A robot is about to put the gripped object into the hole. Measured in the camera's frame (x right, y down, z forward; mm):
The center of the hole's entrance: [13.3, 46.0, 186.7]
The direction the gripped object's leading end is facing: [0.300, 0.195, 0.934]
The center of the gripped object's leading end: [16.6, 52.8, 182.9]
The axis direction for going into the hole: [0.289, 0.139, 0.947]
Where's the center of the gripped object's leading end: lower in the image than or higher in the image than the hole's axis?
lower
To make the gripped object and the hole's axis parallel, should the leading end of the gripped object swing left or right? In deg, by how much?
left, 1°
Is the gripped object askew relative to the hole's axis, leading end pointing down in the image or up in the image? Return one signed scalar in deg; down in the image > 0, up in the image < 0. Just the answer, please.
3
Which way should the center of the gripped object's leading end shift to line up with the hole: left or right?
left
